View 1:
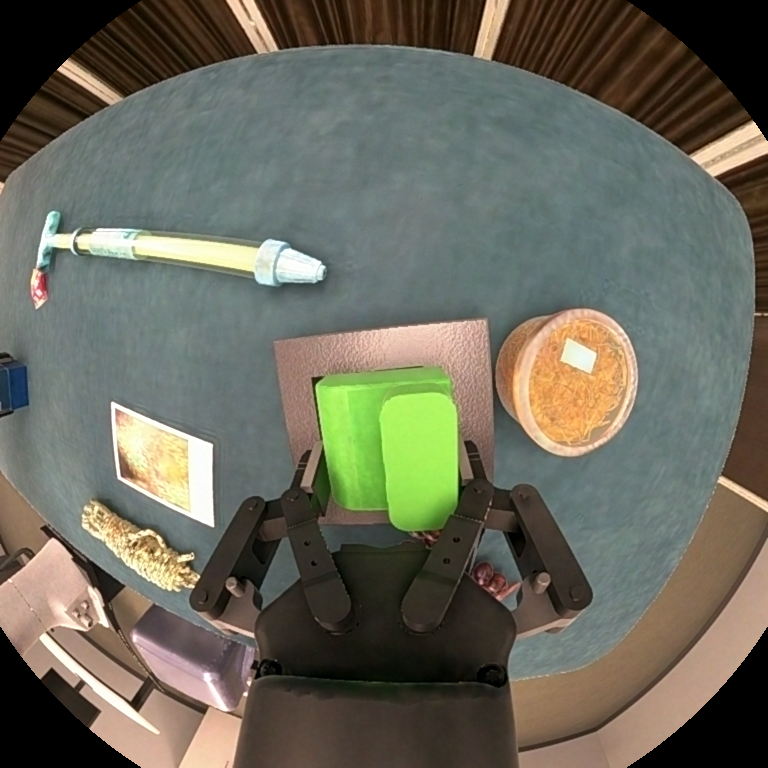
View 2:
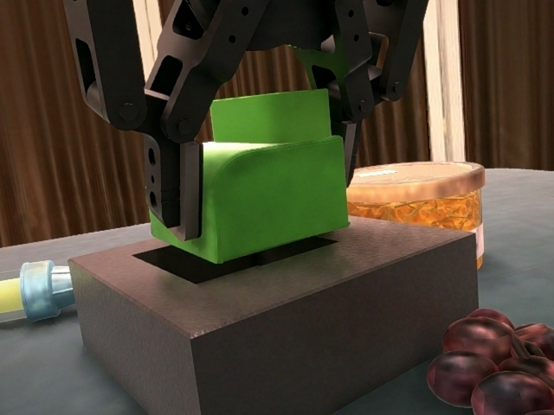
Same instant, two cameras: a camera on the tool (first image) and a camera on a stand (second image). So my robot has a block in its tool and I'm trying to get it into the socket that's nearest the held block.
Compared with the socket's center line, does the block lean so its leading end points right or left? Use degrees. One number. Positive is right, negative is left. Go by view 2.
-1
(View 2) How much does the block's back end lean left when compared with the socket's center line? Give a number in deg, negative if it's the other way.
-1
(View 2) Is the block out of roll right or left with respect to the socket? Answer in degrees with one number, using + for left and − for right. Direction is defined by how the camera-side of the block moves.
+1
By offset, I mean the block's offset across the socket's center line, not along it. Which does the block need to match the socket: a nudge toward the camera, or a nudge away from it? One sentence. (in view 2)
It needs a nudge toward the camera.
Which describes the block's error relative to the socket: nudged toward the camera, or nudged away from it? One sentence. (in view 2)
It's nudged away from the camera.
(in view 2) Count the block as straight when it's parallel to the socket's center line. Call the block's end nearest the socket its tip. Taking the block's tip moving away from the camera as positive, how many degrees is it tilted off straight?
2°
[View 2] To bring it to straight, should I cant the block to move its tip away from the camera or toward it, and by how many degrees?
Tip toward the camera, 2°
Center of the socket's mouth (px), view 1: x=372, y=426
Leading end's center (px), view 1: x=388, y=425
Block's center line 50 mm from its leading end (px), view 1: x=382, y=464
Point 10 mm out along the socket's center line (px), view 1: x=370, y=432
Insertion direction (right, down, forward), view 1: [0.06, -0.16, 0.98]
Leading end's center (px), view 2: x=247, y=231
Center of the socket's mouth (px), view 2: x=231, y=248
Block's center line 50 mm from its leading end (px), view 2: x=234, y=114
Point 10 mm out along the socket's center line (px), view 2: x=228, y=225
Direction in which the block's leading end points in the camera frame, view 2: [0.09, 0.97, 0.20]
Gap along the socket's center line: 5.1 mm
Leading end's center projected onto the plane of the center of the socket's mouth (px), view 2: x=248, y=242
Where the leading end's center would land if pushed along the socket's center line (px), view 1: x=388, y=423
